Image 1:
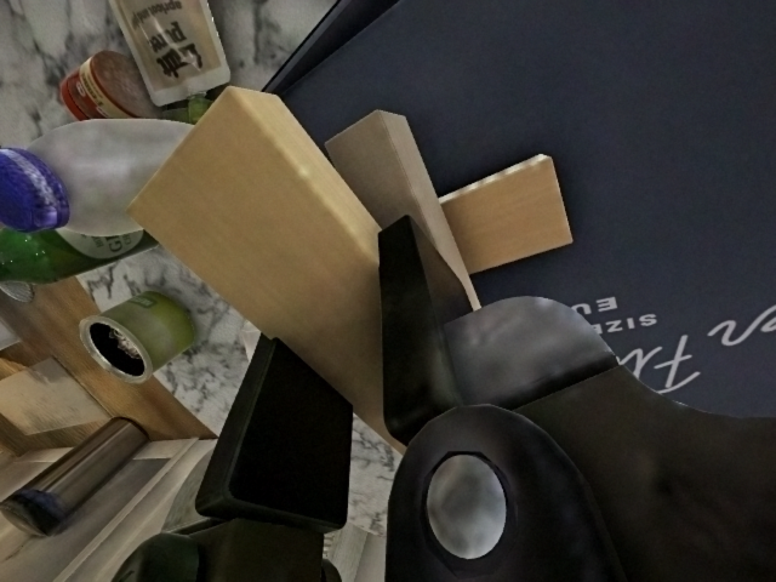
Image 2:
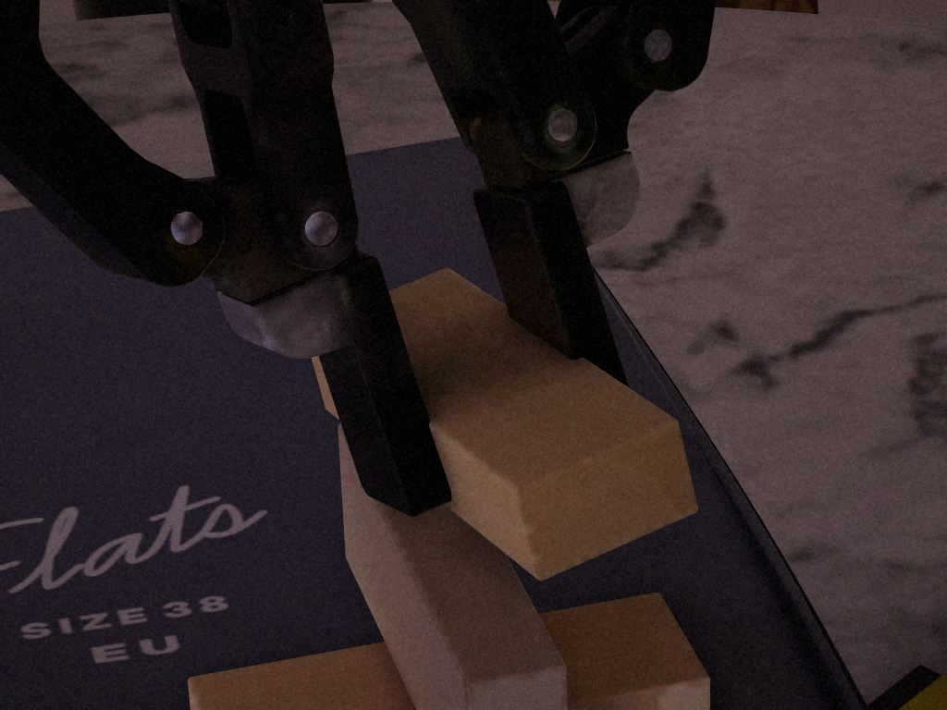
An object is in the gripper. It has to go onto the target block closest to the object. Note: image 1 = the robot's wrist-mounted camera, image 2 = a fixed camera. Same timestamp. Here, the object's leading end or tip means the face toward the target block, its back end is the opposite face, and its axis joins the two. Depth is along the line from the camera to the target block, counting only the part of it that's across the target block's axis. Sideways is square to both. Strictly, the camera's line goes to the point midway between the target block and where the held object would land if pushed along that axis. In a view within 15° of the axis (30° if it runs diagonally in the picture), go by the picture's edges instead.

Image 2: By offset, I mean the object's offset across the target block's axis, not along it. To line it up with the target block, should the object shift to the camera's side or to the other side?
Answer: the other side

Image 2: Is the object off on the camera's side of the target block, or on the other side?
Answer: the camera's side

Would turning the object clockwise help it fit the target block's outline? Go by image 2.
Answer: Yes.

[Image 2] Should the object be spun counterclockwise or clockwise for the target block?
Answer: Clockwise

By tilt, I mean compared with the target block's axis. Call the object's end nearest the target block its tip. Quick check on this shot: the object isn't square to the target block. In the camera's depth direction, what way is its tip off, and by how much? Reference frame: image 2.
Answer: Toward the camera, 5°

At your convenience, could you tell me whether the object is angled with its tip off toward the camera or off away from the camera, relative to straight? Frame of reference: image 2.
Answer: Toward

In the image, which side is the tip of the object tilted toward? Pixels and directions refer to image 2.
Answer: Right

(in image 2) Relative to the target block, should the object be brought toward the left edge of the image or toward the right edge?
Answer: It should be brought toward the left edge.

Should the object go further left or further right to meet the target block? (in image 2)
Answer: left

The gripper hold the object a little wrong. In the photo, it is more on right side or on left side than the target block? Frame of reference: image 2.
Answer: Right side
